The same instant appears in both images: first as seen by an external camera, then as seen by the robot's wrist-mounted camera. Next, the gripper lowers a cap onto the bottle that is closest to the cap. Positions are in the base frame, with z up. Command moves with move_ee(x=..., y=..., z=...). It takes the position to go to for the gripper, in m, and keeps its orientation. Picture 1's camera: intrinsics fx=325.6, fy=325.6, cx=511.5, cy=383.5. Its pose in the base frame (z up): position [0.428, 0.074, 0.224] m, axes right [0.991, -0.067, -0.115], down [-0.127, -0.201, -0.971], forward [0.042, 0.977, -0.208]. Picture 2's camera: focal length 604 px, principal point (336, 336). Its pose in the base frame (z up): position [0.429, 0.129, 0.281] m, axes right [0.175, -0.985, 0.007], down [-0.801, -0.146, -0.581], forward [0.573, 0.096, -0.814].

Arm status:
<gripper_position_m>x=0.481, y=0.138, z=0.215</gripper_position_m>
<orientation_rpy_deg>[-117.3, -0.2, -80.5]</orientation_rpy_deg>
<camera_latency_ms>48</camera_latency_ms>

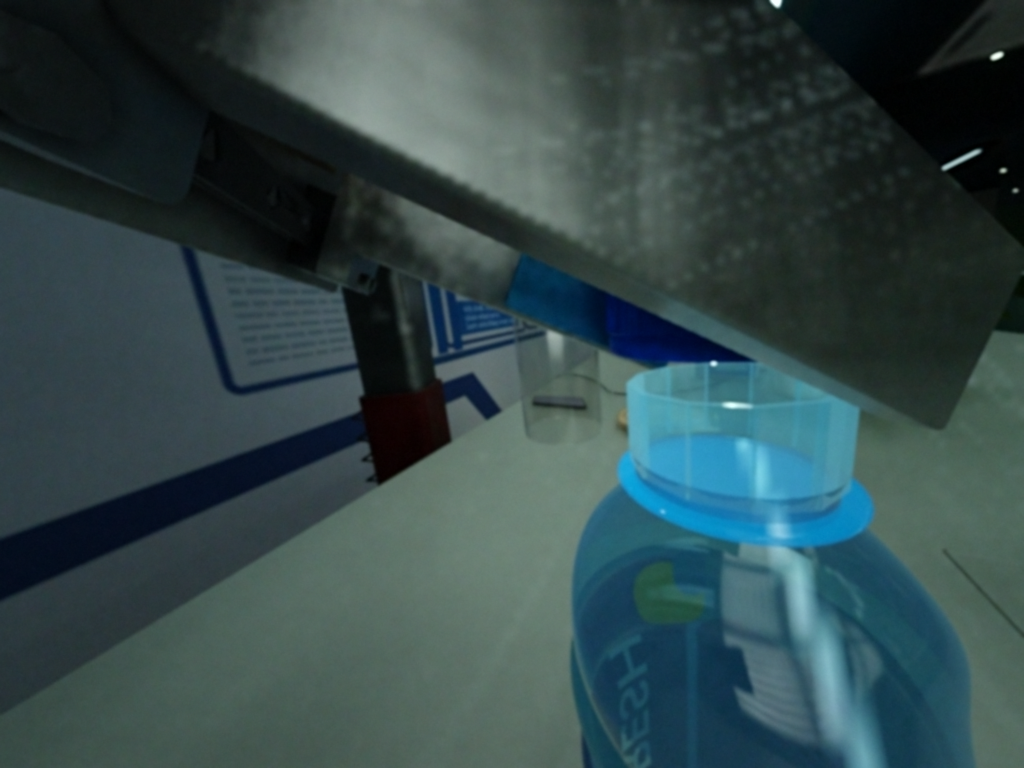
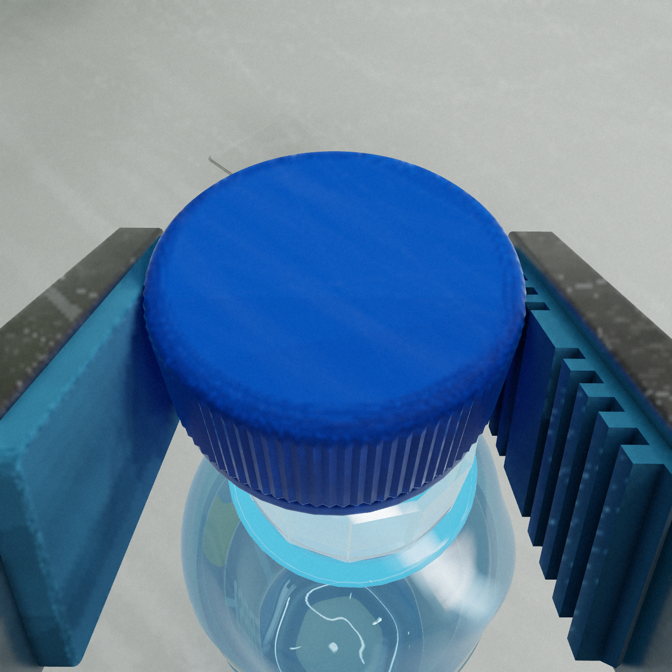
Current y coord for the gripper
0.138

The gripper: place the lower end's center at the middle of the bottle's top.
move_ee(x=0.481, y=0.135, z=0.209)

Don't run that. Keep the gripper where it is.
move_ee(x=0.481, y=0.138, z=0.215)
